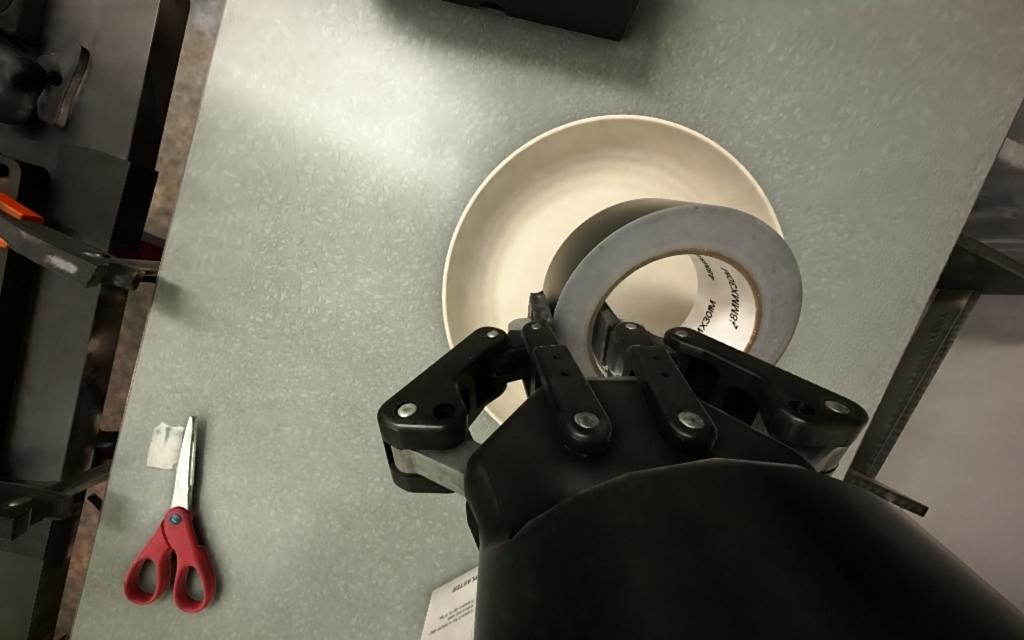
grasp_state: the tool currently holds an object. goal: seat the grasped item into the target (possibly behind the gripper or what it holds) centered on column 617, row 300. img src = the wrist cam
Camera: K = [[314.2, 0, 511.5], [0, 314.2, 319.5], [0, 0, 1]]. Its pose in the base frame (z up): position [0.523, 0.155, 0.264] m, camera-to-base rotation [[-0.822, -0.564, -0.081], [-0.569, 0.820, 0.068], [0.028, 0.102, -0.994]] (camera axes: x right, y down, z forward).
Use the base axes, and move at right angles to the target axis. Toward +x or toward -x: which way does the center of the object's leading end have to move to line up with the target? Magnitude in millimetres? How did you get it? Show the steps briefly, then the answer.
Move toward the bottom of the picture ≈ 2.9 mm, along [-0.49, 0.87, 0.00]
Move further from the camera ≈ 0.1 mm, along [-0.87, -0.49, 0.00]
x: 2.9 × -0.49 + 0.1 × -0.87 = -1.5 mm
Answer: 1.5 mm -x

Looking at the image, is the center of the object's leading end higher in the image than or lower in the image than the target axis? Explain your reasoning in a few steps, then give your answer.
Leading end at [634, 297], target at [617, 300]
Gap along the axis ≈ 28.1 mm
Pushed straight in, it lands at [618, 296]
Its miss has a component of 4.0 px toward the top of the picture
Scale that way ≈ 1.41 px/mm
Offset = 4.0 / 1.41 = 2.8 mm
Answer: Higher

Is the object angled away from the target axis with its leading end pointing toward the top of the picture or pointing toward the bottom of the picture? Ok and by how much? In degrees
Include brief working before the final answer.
Leading end at [634, 297]
30 mm back along its center line: [654, 316]
If it were straight, that would be at [658, 299]
The difference has a component of 17.9 px toward the bottom of the picture
At about 1.88 px/mm, that's 17.9 / 1.88 = 9.5 mm
Its tail end leans asin(9.5 / 30) = 18° that way, so its leading end points toward the top of the picture
Answer: 18° up

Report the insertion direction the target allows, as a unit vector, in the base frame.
[0.00, 0.00, -1.00]

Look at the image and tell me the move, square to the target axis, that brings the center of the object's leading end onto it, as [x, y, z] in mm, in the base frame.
[-1.5, 2.5, 0.0]
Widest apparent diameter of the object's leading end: 199 px
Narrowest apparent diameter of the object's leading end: 167 px
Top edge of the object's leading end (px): [661, 197]
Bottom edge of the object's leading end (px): [613, 375]
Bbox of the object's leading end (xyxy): [541, 198, 731, 375]
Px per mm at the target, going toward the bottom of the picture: 1.4
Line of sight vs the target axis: 20°
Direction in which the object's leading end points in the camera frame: [0.00, -0.41, 0.91]
